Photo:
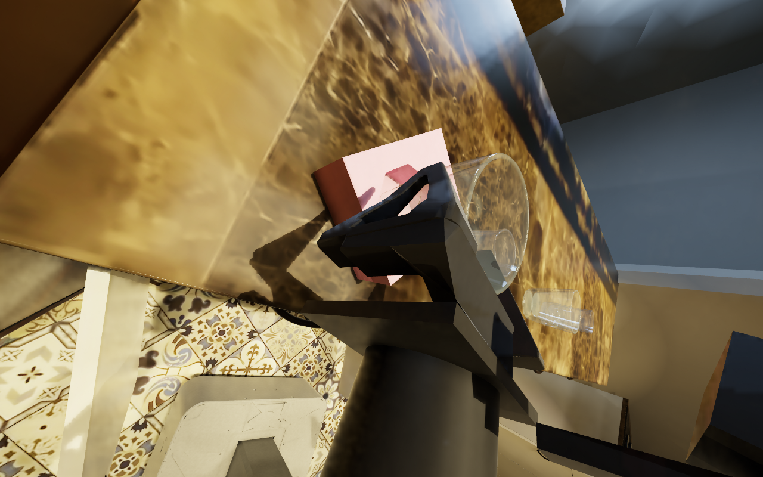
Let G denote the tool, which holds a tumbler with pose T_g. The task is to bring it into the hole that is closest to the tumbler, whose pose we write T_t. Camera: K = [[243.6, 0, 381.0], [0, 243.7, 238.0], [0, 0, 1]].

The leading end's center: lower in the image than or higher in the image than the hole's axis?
lower
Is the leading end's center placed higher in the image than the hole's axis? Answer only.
no
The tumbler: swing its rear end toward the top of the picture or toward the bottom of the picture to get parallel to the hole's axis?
up
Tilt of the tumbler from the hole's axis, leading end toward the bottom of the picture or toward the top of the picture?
up
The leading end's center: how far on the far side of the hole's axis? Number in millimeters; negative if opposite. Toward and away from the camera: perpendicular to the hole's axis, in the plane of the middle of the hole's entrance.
-16.0
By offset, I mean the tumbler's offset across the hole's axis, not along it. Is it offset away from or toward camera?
Toward
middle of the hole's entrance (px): [410, 207]
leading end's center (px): [400, 223]
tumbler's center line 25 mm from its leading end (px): [424, 223]
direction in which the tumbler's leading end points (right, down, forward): [-0.65, -0.07, 0.76]
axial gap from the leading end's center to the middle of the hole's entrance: 2.8 mm
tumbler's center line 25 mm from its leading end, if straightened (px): [424, 221]
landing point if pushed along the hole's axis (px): [398, 223]
